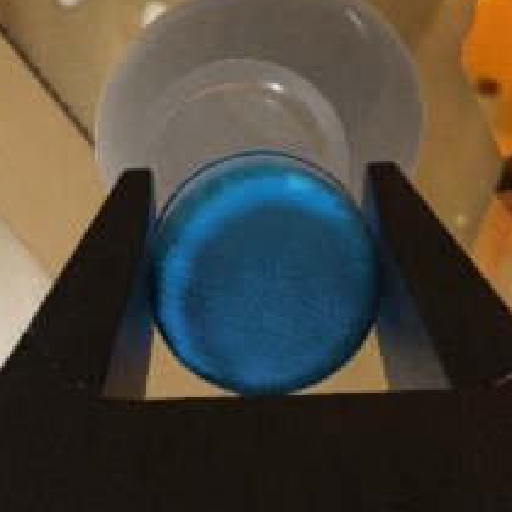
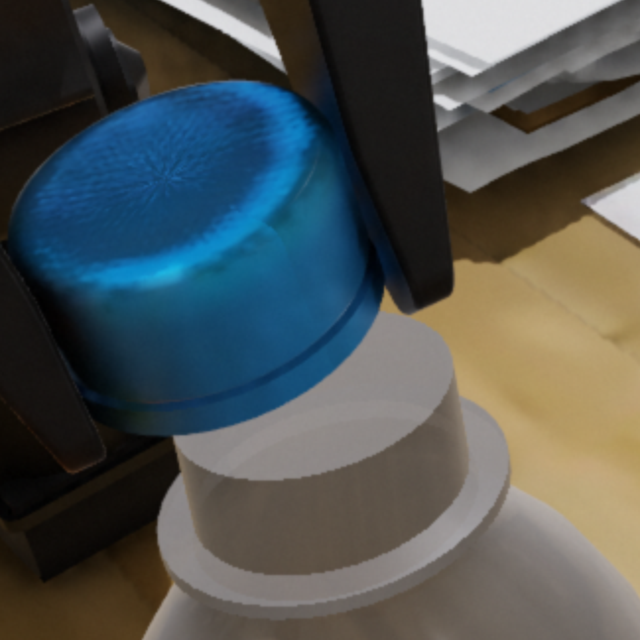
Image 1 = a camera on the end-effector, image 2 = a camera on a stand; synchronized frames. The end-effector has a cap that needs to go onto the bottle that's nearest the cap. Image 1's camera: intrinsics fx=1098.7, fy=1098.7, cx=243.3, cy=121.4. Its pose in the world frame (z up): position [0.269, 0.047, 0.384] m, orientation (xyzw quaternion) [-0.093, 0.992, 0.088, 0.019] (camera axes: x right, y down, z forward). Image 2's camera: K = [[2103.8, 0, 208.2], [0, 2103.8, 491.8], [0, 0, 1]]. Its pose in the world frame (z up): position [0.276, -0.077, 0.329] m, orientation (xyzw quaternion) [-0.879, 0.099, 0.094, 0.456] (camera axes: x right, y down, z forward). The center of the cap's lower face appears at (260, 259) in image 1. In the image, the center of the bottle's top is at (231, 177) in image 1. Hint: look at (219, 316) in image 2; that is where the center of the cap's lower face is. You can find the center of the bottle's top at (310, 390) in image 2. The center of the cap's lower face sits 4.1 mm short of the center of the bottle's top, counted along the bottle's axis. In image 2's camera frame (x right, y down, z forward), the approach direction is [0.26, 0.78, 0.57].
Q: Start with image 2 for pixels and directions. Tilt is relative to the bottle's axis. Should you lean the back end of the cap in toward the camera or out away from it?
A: away
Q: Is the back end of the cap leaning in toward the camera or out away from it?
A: toward
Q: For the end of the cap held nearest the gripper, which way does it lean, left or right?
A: left
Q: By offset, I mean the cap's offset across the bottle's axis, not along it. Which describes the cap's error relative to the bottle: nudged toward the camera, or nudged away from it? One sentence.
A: It's nudged away from the camera.
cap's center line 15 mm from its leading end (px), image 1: (266, 282)
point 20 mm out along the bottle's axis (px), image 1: (221, 211)
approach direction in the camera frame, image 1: [0.05, -0.17, 0.98]
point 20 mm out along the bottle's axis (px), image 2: (256, 199)
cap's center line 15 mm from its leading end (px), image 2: (166, 189)
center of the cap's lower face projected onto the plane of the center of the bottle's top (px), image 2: (230, 352)
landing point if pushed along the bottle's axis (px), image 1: (261, 251)
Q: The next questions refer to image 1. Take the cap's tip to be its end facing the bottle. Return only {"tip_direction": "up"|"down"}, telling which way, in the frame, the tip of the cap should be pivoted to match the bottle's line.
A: {"tip_direction": "up"}
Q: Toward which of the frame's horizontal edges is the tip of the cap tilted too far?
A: Toward the bottom edge
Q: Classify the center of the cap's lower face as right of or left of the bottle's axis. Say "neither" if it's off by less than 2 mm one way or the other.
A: right
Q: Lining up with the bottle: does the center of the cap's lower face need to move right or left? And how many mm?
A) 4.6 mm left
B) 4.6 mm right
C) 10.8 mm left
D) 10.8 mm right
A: A
